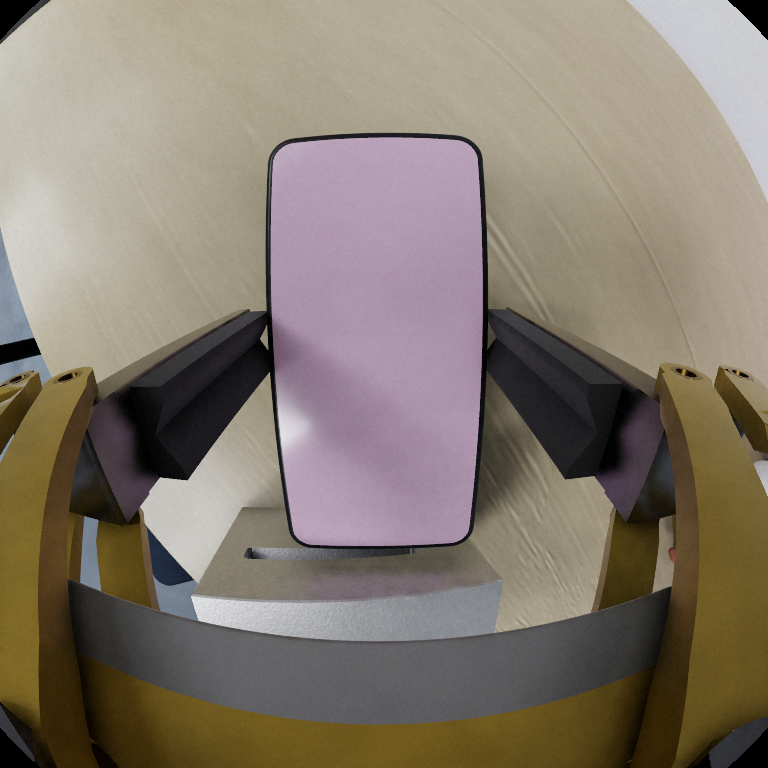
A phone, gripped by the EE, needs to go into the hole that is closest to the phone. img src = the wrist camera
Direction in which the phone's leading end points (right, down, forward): [0.01, 0.98, 0.21]
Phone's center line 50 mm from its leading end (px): (379, 432)
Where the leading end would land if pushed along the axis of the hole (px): (381, 560)
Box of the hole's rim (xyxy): [244, 543, 417, 559]
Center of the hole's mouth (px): (330, 553)
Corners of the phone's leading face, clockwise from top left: (303, 538), (459, 536), (462, 547), (300, 549)
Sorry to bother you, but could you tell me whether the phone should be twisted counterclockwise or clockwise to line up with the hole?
Counterclockwise
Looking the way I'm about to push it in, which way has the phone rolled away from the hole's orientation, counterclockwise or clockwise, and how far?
Clockwise, 7.9°.
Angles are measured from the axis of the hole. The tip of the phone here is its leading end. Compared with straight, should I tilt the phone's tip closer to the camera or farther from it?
Closer to the camera.
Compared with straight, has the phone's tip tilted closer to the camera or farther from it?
Farther from the camera.
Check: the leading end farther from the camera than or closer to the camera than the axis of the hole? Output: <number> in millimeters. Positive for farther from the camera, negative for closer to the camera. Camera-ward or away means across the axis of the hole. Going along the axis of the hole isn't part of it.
-7.0
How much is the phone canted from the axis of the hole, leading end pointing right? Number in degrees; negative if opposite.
1.2
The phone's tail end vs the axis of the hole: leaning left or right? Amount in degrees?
Left, 1.2°
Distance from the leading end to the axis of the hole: 22.5 mm
